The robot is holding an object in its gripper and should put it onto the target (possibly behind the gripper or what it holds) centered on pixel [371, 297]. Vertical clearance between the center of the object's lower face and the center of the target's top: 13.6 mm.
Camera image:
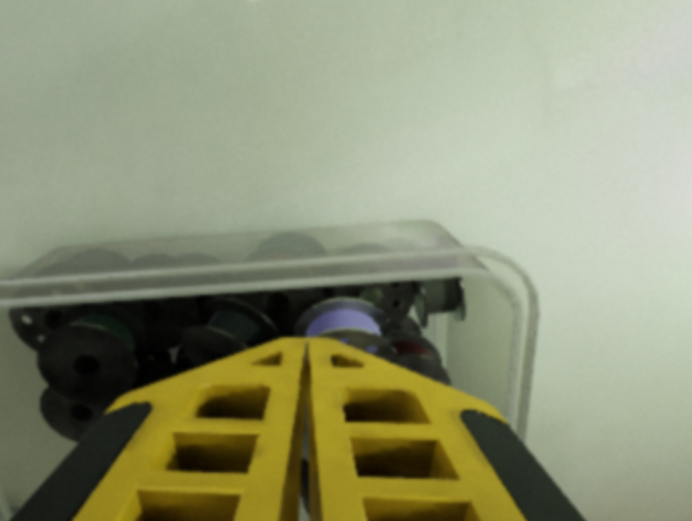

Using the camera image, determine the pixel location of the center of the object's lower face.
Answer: (342, 333)

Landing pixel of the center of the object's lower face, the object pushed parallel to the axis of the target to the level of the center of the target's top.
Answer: (338, 300)

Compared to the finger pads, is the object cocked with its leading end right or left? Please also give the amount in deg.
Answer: Can't tell exactly from this view: probably between 36.0 degrees left and 4.0 degrees right. A closer look or another angle would help.

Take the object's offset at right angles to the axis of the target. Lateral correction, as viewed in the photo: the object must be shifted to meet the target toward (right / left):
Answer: Right

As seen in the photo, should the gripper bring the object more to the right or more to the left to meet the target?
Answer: It should bring it more to the right.

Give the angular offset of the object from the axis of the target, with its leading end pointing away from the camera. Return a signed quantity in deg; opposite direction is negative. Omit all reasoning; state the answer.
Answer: -11.0

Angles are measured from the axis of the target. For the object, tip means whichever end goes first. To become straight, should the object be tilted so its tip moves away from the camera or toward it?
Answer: It should be tilted so its tip moves away from the camera.
